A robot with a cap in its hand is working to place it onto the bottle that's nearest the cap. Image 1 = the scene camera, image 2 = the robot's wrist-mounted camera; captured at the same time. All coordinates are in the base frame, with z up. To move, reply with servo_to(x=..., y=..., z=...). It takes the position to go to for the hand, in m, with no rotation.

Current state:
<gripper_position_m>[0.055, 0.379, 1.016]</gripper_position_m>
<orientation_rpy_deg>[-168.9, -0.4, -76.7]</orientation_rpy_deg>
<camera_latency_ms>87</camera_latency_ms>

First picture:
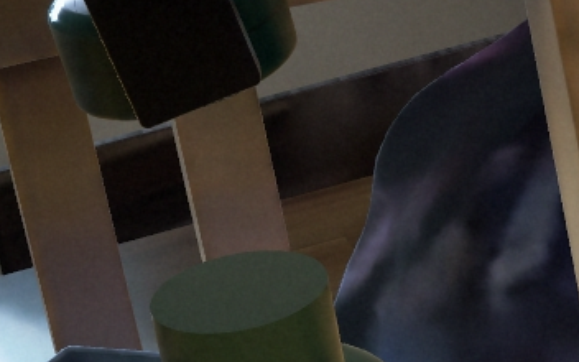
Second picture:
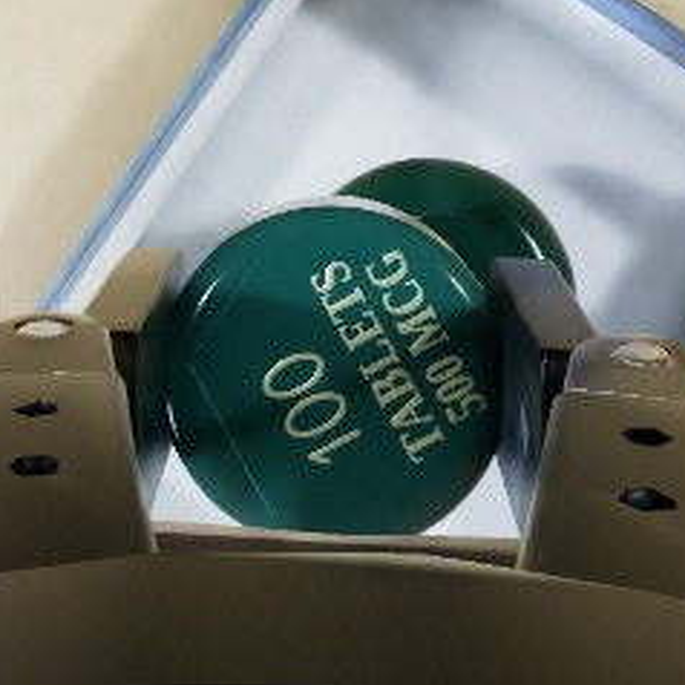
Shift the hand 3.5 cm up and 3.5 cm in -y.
servo_to(x=0.055, y=0.344, z=1.051)

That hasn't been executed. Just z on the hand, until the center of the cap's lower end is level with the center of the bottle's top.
servo_to(x=0.055, y=0.379, z=0.981)

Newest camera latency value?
87 ms
